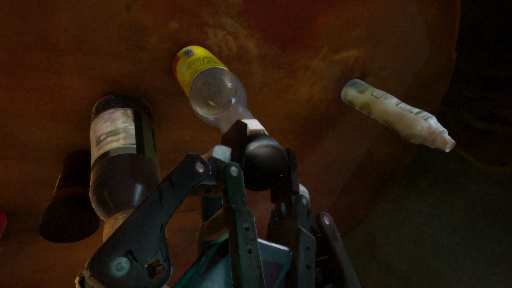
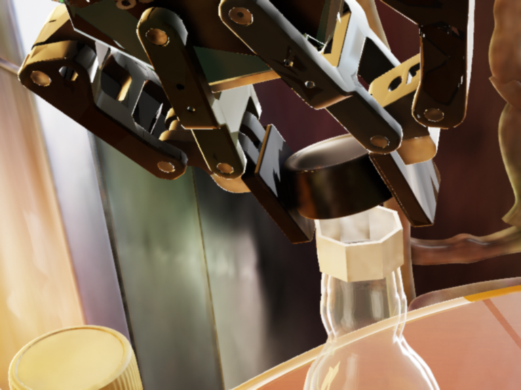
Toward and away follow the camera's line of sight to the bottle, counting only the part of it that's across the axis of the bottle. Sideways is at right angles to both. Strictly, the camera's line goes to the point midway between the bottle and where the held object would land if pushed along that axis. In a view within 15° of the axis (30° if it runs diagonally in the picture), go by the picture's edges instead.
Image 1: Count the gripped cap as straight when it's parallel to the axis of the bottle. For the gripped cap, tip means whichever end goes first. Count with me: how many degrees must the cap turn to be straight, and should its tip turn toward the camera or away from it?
15 degrees, toward the camera.

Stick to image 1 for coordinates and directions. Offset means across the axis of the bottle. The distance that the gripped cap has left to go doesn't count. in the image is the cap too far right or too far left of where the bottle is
too far left

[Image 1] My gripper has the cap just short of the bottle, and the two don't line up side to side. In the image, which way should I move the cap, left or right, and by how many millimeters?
Right, 3.0 mm

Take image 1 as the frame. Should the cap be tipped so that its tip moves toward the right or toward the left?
Its tip should move toward the left.

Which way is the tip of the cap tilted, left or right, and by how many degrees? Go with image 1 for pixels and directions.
Right, 2 degrees

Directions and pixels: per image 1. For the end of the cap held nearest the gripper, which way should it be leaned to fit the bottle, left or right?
right
